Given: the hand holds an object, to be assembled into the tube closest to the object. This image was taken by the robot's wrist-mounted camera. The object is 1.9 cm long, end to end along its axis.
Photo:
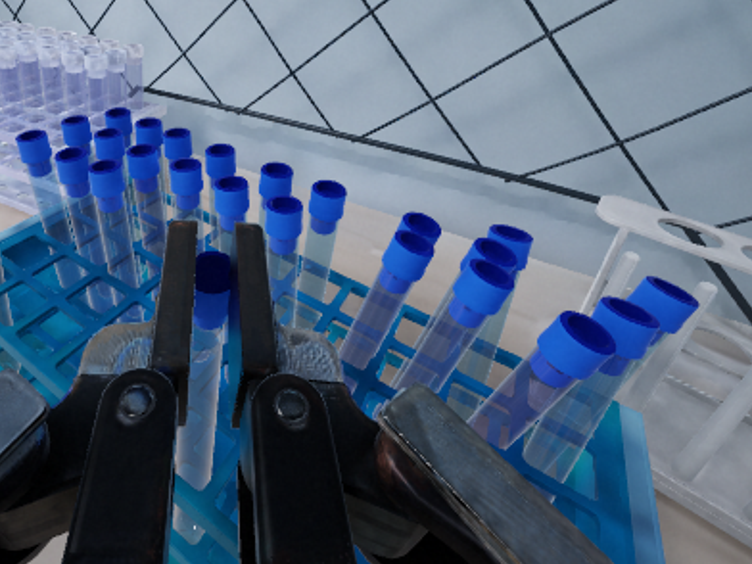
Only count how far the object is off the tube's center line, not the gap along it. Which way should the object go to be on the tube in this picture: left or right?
left
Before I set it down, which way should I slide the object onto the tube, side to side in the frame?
Left
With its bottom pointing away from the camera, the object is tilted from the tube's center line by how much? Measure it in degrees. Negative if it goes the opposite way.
11
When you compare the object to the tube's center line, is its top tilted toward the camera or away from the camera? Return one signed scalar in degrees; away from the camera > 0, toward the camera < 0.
-11
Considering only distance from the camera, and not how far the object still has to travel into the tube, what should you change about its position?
Move it closer to the camera
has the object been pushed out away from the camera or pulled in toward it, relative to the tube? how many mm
pushed out away from the camera, 5.1 mm
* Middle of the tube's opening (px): (201, 335)
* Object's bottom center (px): (209, 314)
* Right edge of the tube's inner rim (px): (220, 336)
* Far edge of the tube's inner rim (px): (202, 320)
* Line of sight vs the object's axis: 32 deg
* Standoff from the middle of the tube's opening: 2.3 mm
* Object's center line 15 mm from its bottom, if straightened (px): (211, 271)
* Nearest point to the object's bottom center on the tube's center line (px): (201, 329)
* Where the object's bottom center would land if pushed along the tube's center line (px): (208, 321)
